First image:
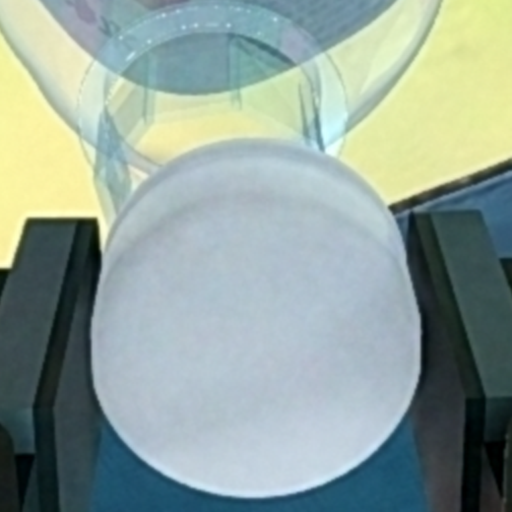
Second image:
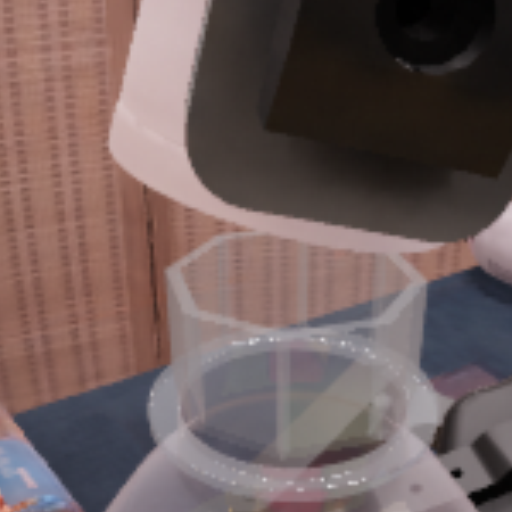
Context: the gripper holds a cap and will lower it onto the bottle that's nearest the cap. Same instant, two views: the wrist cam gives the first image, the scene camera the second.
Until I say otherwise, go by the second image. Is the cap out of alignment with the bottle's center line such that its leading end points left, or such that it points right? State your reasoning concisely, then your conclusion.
Leading end at [283, 177]
10 mm back along its center line: [313, 71]
If it were straight, that would be at [285, 68]
The difference has a component of 28.4 px right
At about 11.58 px/mm, that's 28.4 / 11.58 = 2.5 mm
Its rear end leans asin(2.5 / 10) = 14° that way, so its leading end points left
Final answer: Left

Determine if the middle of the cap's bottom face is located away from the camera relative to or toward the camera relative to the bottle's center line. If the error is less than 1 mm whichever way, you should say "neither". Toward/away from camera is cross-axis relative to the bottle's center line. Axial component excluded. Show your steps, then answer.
The second image: leading end at [283, 177], bottle at [295, 273]
The first image: leading end at [254, 279], bottle at [214, 199]
Let g be the gap along the axis, d the offset away from the second image's camera, and s the offset to the right in the second image
s ≈ -1.3 mm
In the second image it looks 8.7 mm out along the axis: 0.91 g + 0.42 d = 8.7
In the first image it looks 4.2 mm across the axis (right is positive): -0.99 d + 0.11 s = 4.2
Solving: g = 11.6 mm, d = -4.4 mm
Final answer: Toward

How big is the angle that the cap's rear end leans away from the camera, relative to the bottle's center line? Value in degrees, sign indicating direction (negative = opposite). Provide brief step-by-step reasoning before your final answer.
If it were straight, the cap would be seen about 72° from end-on
It's seen about 74° from end-on
Its rear end leans 74 - 72 = 2° away from the camera, so its leading end points toward the camera
Final answer: 2
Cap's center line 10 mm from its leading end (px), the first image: [255, 324]
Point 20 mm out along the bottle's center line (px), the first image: [214, 321]
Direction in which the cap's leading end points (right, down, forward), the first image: [-0.05, -0.32, 0.95]
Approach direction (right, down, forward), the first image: [-0.05, -0.55, 0.84]
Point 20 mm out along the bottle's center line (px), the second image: [299, 77]
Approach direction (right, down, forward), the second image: [-0.03, 0.87, 0.50]
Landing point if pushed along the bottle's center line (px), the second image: [282, 292]
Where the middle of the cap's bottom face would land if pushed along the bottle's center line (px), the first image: [252, 212]
